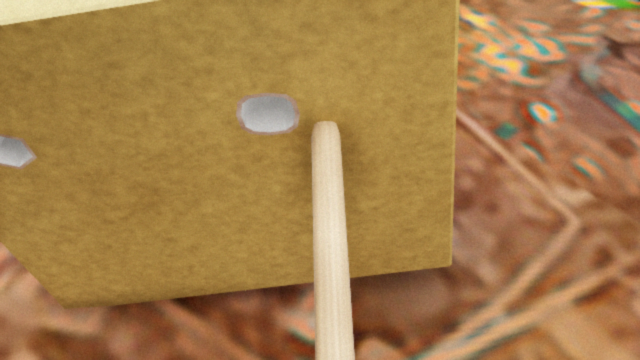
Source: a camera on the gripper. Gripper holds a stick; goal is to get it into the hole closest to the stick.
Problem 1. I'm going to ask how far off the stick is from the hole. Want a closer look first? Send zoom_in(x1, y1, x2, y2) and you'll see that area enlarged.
zoom_in(190, 20, 460, 290)
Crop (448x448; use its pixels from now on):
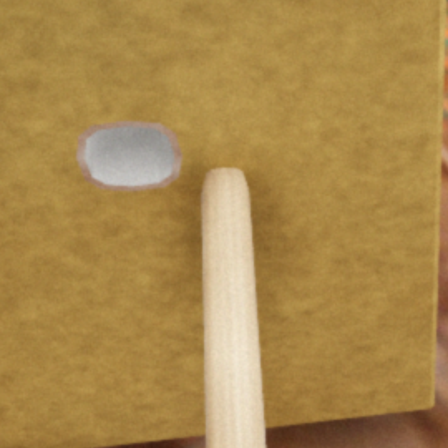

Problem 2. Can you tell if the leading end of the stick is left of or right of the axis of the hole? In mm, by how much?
Right, 10.3 mm

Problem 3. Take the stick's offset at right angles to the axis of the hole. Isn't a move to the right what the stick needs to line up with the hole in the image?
No

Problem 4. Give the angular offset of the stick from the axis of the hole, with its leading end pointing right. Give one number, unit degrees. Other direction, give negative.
1

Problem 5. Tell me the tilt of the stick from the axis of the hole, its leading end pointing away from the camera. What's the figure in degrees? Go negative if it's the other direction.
0

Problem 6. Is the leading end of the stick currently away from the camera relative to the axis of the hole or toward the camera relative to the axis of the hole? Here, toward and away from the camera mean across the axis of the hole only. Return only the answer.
Away

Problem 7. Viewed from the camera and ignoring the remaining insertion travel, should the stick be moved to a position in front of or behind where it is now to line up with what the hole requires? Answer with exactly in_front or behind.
in_front
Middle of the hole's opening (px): (129, 157)
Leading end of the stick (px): (224, 179)
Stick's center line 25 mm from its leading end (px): (232, 365)
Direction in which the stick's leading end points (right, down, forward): [-0.02, -0.75, 0.66]
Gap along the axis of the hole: 1.0 mm
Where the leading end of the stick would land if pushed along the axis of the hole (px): (224, 173)
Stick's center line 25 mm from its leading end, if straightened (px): (238, 366)
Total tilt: 1°
